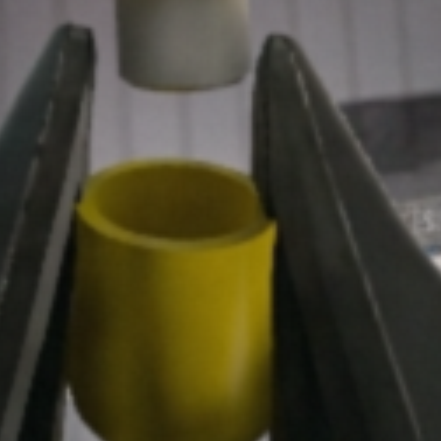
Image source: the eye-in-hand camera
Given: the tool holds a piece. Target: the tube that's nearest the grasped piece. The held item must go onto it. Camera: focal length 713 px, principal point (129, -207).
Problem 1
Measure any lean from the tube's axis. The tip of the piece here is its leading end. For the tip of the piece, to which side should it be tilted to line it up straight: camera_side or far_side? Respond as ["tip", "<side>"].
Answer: ["tip", "far_side"]
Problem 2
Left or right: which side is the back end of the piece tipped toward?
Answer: Left
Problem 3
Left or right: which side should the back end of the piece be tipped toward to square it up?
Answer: Right
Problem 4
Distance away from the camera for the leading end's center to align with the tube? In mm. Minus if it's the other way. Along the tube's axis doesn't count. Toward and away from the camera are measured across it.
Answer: +12.5
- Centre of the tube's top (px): (185, 76)
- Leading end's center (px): (175, 198)
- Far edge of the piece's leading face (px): (174, 158)
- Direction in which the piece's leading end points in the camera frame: [0.02, -0.99, 0.11]
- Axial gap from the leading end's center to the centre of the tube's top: 11.8 mm
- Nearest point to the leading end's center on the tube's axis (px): (190, 162)
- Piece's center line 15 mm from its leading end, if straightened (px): (182, 327)
